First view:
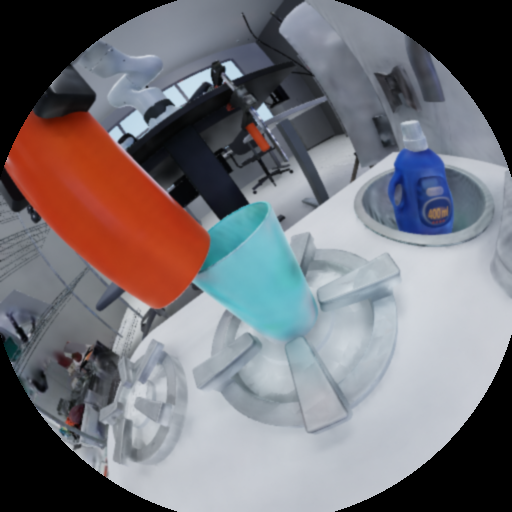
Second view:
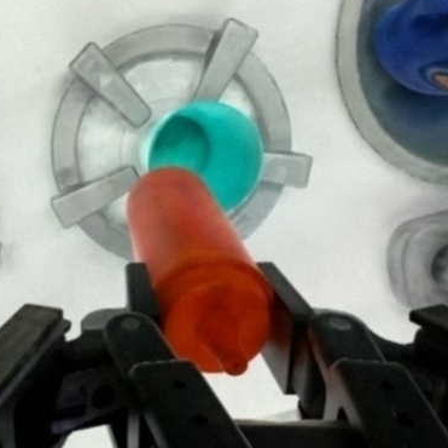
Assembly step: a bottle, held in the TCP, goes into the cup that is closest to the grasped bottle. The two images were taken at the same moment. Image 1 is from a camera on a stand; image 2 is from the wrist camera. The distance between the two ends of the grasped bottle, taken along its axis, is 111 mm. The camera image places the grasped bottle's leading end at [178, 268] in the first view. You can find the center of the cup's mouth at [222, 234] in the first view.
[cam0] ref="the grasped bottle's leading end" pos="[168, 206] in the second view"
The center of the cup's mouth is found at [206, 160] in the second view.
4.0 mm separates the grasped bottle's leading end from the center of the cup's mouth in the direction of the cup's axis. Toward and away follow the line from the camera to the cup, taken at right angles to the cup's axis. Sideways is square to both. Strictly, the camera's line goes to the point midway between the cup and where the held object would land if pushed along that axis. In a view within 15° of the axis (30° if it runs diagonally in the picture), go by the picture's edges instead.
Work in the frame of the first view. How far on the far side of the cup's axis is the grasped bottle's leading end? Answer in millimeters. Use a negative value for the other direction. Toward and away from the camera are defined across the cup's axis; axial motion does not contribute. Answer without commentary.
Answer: -8.5
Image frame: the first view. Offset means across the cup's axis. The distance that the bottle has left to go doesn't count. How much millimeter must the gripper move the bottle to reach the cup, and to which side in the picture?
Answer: 22.9 mm to the right
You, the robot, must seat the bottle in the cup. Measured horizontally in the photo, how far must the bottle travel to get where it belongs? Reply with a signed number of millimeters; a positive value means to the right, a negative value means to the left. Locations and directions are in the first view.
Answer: +22.9 mm
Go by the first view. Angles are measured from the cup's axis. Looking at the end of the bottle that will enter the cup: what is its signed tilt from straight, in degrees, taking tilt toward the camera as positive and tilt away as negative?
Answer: -6°
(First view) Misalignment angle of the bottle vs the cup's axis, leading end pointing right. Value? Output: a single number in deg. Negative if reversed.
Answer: 6
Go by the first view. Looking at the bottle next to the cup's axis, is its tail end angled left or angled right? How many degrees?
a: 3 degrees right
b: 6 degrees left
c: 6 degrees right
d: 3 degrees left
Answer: b
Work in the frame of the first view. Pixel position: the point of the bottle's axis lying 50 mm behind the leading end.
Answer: [80, 178]
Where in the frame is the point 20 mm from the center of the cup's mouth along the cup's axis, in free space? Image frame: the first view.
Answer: [194, 197]
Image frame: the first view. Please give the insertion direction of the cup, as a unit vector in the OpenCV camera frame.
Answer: [0.53, 0.71, 0.47]
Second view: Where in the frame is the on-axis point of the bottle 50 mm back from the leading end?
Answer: [188, 254]
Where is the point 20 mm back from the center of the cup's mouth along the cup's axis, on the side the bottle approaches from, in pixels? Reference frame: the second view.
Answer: [219, 165]
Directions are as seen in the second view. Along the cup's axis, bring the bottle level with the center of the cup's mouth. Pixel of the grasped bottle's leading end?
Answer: [167, 205]
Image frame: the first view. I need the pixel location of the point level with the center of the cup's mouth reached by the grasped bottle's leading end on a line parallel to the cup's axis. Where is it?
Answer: [185, 275]
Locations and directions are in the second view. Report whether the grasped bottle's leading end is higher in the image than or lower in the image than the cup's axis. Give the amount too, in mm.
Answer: Lower, 18.6 mm
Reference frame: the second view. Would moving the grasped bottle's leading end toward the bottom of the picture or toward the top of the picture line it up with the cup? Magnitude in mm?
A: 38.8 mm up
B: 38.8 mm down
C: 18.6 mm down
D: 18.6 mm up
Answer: D
